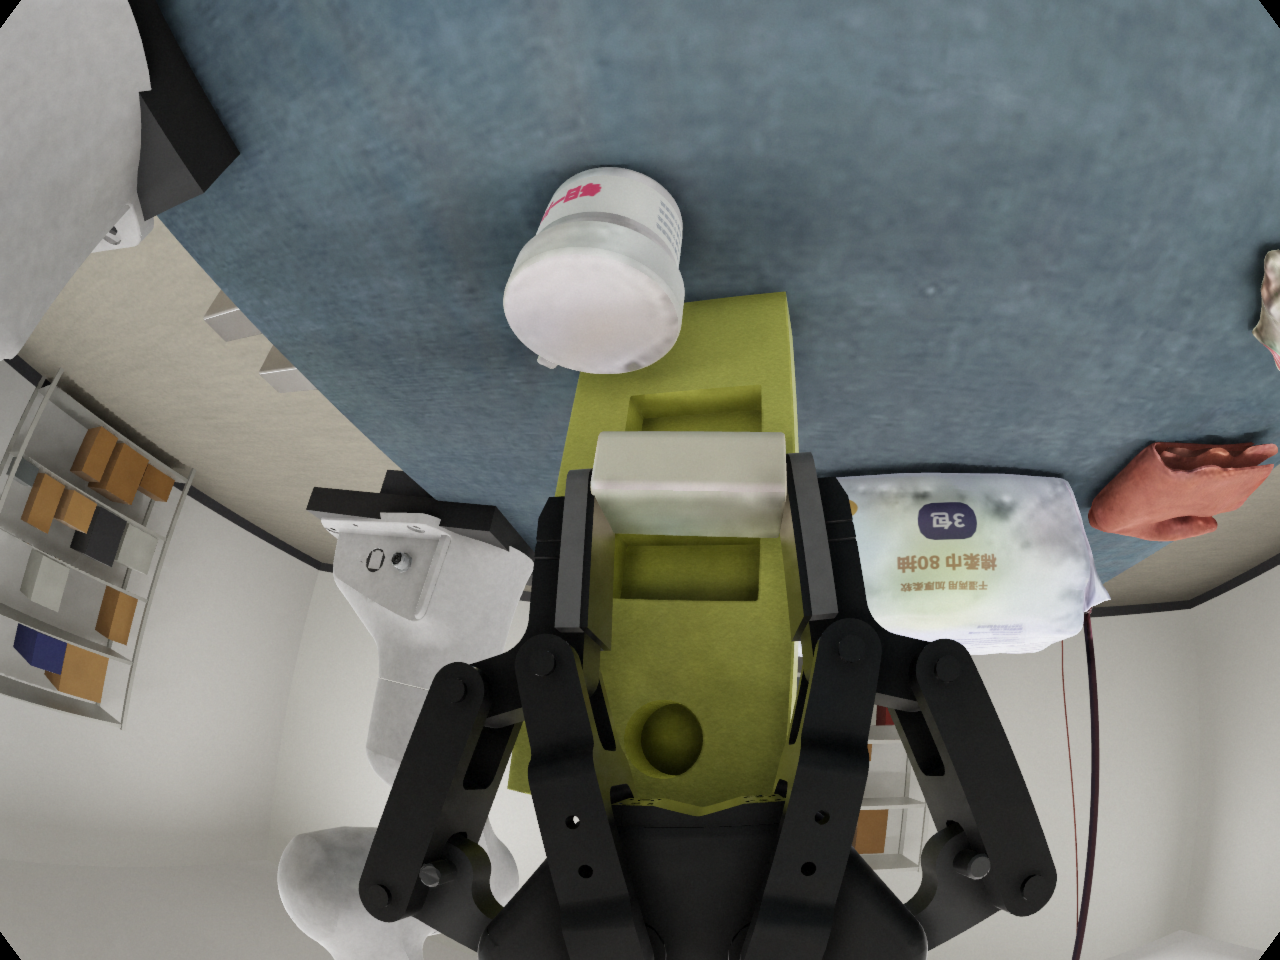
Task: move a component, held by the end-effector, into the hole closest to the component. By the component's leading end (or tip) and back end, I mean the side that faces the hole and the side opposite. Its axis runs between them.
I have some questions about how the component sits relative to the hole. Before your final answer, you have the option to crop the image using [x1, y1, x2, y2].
[500, 370, 850, 720]
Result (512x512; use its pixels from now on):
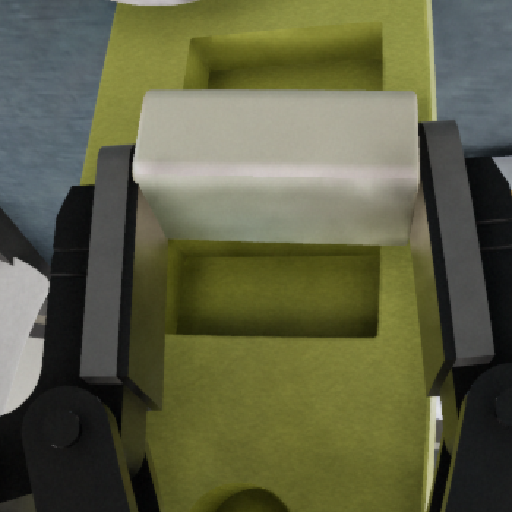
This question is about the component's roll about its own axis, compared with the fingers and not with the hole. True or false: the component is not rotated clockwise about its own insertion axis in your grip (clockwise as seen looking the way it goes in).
False
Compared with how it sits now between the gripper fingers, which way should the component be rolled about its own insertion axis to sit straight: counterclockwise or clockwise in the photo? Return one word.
counterclockwise
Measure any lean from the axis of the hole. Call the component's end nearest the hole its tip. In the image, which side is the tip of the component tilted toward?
Left
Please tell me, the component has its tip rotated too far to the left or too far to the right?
Too far to the left.
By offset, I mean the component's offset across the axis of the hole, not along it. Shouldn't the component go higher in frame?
No
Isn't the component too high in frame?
Yes
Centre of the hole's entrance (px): [263, 283]
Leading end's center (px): [287, 203]
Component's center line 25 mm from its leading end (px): [275, 130]
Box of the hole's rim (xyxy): [148, 229, 381, 338]
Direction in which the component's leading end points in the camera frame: [0.16, 0.47, 0.87]
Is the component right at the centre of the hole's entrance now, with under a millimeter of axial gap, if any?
No
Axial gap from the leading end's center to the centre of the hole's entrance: 25.8 mm
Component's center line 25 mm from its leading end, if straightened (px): [249, 133]
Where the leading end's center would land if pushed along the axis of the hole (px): [315, 255]
